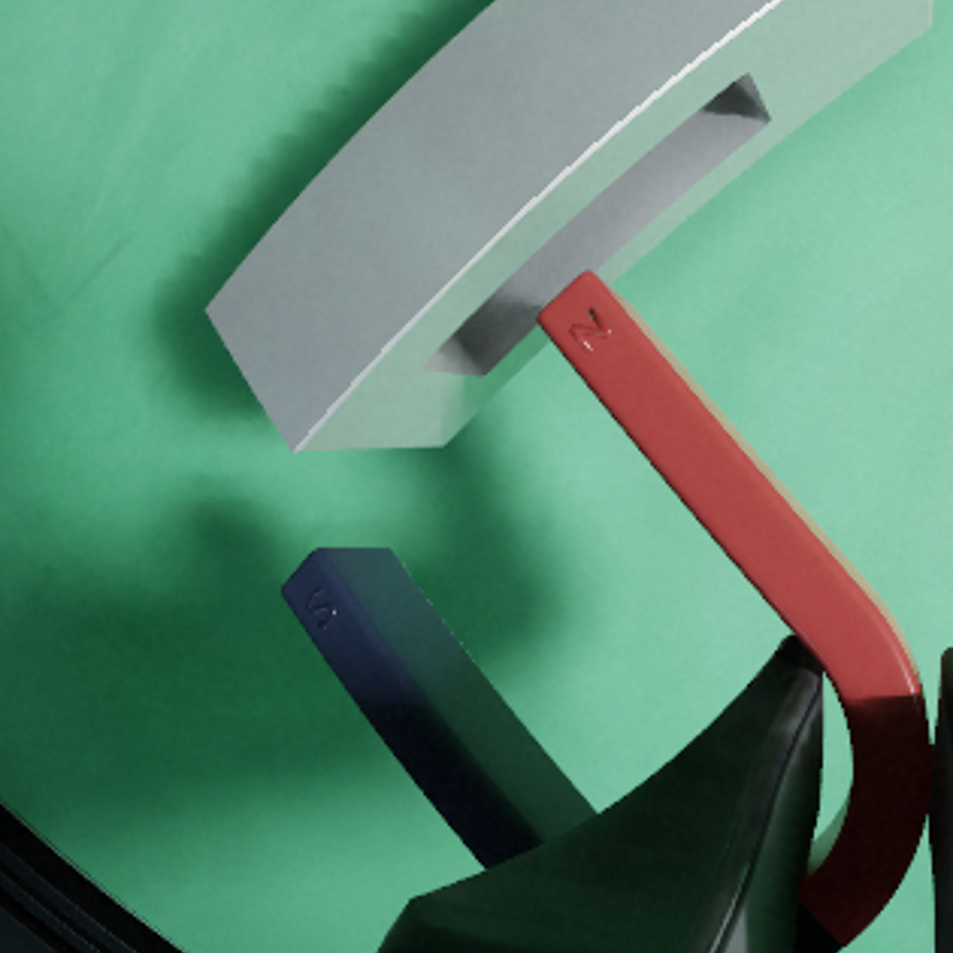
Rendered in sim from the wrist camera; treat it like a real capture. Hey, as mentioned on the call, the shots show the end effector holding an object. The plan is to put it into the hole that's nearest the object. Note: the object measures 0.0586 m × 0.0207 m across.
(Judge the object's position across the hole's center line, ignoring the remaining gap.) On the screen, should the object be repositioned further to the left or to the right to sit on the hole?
It should be repositioned further to the right.
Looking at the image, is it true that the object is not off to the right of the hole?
Yes
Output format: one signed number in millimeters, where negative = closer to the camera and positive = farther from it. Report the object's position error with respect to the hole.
-5.0
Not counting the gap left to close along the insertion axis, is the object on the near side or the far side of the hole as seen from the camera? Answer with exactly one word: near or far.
near
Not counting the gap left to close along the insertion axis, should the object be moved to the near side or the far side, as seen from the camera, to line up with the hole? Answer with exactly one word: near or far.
far
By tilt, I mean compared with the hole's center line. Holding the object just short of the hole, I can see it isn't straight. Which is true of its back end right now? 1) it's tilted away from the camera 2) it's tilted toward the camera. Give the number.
2
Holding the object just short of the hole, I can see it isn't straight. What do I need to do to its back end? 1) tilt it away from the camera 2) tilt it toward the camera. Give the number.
1
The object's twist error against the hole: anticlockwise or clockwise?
The twist error is clockwise.
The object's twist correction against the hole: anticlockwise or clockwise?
The twist correction is anticlockwise.
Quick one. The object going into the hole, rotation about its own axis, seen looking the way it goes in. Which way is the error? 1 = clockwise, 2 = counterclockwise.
1
